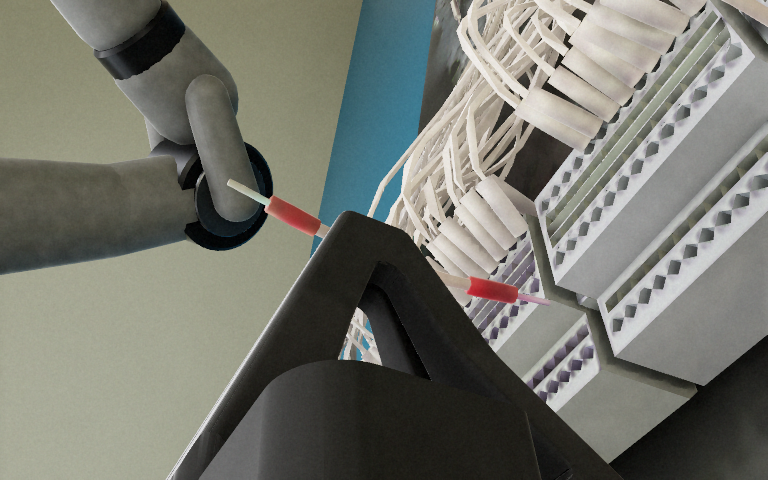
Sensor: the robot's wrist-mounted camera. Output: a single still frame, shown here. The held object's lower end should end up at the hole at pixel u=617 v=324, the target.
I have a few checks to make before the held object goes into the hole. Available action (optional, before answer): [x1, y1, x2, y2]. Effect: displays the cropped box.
[410, 150, 740, 480]
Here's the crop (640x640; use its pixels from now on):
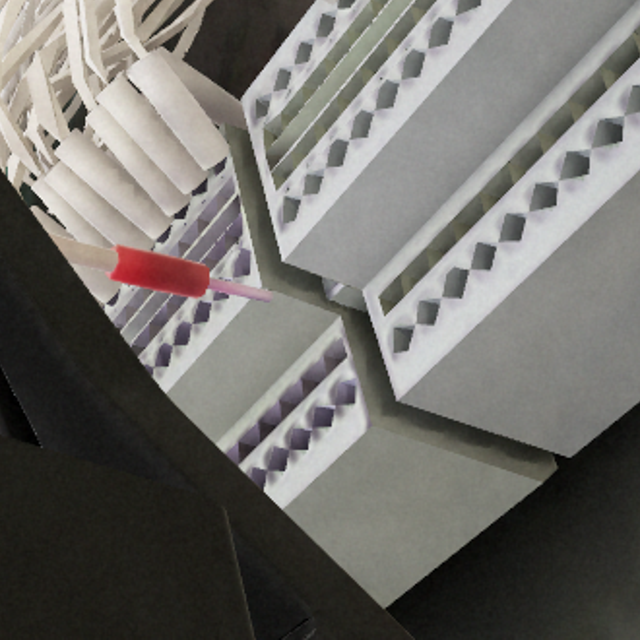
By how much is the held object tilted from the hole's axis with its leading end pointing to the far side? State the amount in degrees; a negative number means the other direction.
5
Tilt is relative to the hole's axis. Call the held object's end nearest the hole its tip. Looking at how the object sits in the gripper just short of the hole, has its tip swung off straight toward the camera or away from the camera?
Its tip has swung 5° away from the camera.
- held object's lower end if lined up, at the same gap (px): (243, 284)
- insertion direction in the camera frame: [0.91, 0.32, 0.28]
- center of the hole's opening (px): (402, 339)
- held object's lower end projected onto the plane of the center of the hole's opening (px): (433, 354)
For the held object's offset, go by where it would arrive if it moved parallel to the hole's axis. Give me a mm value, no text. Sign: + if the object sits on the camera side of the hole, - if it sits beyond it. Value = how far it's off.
6.6
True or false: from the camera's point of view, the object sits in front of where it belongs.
True
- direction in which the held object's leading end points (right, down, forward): [0.88, 0.33, 0.35]
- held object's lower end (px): (270, 297)
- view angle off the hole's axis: 55°
